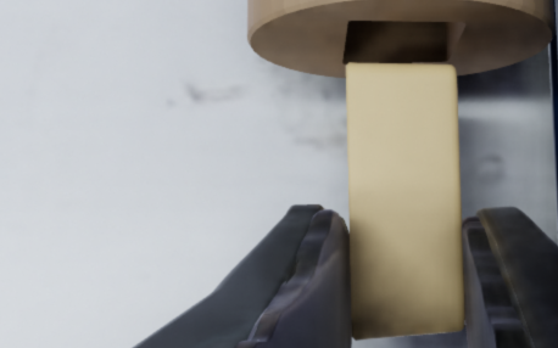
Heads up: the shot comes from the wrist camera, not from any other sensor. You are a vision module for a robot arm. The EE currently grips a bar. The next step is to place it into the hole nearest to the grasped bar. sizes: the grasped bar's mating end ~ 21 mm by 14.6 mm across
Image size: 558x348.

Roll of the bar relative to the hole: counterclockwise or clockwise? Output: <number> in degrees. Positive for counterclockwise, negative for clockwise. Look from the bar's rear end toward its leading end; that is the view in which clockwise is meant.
4

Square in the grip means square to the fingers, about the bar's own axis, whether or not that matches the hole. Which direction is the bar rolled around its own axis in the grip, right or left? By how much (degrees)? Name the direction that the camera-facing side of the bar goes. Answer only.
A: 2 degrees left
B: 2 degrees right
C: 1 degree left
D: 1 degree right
B

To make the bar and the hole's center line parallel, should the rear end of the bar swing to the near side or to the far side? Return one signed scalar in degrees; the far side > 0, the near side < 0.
-7

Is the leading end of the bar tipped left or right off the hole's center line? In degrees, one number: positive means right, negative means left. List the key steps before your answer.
Leading end at (400, 69)
30 mm back along its center line: (407, 288)
If it were straight, that would be at (405, 288)
The difference has a component of 2.5 px right
At about 7.47 px/mm, that's 2.5 / 7.47 = 0.3 mm
Its rear end leans asin(0.3 / 30) = 1° that way, so its leading end points left
Answer: -1

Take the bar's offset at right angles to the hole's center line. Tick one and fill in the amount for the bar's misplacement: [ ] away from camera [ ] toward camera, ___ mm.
Away from camera, 2.1 mm

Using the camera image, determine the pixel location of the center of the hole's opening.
(401, 43)

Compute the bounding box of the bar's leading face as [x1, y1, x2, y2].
[346, 58, 455, 79]

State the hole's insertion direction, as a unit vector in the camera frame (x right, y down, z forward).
[-0.02, -0.97, 0.23]

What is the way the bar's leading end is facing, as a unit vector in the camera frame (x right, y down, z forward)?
[-0.03, -0.99, 0.11]

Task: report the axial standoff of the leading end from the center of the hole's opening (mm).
3.1 mm

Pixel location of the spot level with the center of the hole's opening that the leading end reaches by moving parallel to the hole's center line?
(399, 48)
